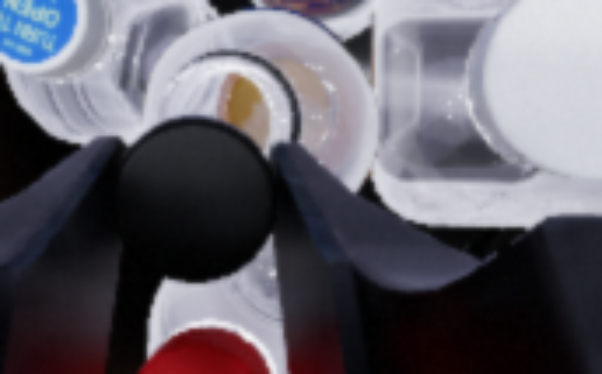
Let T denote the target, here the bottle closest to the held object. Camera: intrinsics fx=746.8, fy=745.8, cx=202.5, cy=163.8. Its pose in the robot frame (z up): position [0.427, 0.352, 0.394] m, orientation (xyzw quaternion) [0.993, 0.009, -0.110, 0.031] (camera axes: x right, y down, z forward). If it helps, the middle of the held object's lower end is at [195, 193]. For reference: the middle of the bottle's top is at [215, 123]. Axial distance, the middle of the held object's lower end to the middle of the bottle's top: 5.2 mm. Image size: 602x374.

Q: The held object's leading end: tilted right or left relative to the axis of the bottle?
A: Left
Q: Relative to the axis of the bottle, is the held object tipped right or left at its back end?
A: Right
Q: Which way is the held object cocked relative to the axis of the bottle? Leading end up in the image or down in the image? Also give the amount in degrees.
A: 2° up
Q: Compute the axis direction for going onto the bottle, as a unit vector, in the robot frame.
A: [0.00, 0.00, -1.00]
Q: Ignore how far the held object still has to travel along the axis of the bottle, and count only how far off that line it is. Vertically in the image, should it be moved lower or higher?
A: Higher
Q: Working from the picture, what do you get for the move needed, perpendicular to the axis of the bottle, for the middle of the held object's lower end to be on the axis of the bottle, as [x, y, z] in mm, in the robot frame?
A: [2.6, 13.3, 0.0]
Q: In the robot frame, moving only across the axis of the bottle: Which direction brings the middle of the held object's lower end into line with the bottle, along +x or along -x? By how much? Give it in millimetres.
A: 2.6 mm +x
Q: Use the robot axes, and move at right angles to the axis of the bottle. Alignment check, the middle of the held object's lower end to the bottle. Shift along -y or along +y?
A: +y
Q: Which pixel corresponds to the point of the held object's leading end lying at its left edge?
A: [116, 194]
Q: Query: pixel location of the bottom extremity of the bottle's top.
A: [215, 187]
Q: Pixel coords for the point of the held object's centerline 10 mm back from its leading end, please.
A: [194, 201]
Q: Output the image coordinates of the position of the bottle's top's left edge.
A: [153, 123]
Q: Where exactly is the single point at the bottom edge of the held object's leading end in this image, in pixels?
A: [195, 271]
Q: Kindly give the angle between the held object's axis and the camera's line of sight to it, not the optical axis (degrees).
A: 8
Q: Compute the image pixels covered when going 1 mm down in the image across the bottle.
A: 5.1
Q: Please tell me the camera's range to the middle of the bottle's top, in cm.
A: 14.6 cm
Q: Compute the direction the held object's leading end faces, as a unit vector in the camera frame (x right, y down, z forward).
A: [0.02, -0.10, 0.99]
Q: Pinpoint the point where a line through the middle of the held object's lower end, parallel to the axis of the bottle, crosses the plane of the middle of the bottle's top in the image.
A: [201, 191]
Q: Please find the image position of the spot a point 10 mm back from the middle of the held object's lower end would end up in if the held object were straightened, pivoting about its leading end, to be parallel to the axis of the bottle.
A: [182, 199]
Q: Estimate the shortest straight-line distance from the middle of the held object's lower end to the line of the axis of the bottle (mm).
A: 13.6
